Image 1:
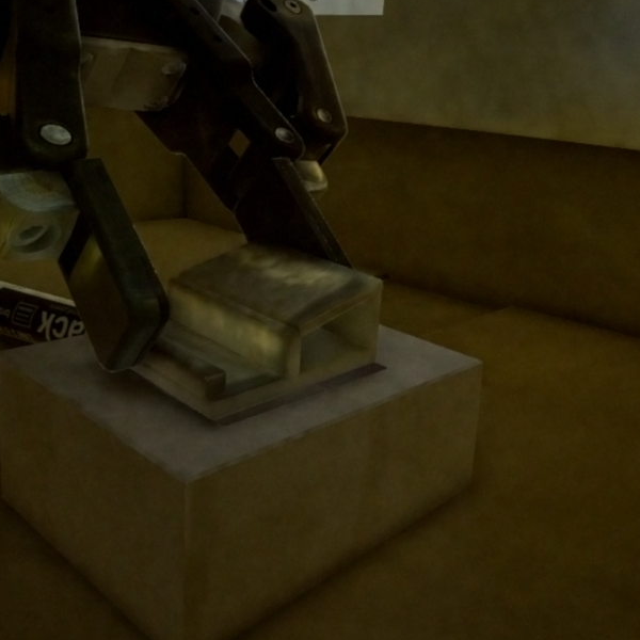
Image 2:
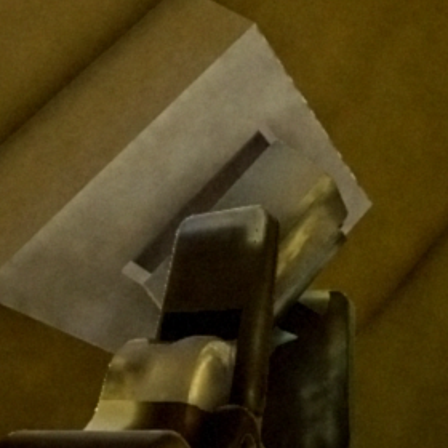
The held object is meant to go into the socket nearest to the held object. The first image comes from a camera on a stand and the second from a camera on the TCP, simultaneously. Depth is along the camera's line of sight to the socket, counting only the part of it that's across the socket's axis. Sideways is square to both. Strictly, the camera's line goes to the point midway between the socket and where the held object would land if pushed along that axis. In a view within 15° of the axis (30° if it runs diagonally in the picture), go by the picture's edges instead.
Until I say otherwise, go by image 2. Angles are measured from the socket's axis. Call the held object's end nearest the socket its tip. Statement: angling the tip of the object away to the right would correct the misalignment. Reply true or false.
true
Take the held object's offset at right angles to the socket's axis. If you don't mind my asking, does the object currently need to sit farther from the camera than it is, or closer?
closer
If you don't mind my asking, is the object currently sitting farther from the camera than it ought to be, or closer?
farther
